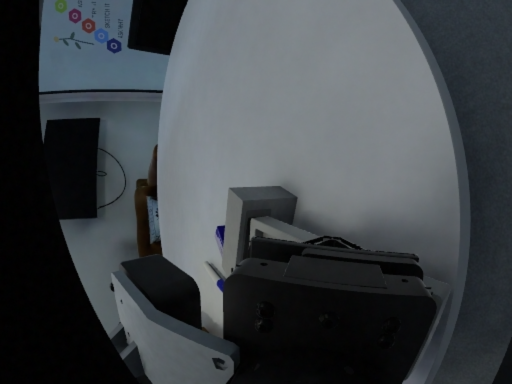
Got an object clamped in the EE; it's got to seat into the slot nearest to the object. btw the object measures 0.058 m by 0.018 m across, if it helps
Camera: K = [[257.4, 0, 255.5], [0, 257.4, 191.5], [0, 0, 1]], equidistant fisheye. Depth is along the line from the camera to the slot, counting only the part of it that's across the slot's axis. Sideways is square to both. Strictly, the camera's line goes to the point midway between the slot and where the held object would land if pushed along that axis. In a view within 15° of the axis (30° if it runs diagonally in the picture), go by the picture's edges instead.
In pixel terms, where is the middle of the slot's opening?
[254, 245]
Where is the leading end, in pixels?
[257, 247]
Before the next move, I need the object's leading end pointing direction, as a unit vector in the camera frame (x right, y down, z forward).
[-0.56, -0.17, 0.81]
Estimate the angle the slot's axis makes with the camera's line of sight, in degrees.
42.4 degrees
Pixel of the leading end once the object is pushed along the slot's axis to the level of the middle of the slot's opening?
[252, 242]
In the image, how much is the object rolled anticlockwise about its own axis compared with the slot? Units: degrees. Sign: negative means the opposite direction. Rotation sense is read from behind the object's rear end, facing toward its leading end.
-1.3
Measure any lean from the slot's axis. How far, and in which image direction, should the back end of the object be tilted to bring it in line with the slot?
12.1° to the left
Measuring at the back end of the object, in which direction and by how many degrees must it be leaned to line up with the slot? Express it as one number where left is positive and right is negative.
+12.1°
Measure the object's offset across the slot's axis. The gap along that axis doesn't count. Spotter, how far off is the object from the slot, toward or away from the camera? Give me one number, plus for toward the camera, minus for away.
+4 mm
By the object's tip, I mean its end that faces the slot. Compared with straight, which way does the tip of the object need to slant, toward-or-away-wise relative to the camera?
Toward the camera
